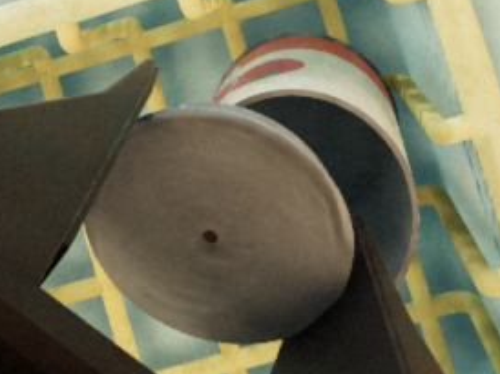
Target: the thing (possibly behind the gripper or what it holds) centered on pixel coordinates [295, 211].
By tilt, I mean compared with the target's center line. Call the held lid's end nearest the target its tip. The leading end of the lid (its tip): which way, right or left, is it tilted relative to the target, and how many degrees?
Right, 4°
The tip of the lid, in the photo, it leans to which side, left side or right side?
right
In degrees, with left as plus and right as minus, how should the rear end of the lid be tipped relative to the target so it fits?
-4°
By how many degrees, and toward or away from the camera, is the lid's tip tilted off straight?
21 degrees, toward the camera.
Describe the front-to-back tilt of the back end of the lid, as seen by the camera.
Leaning away from the camera
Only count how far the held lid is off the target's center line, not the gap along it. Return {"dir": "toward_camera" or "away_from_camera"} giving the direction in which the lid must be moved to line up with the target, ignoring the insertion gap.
{"dir": "away_from_camera"}
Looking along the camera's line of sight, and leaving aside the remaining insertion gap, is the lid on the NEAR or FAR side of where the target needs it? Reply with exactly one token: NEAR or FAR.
NEAR
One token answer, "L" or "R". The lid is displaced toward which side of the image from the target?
L
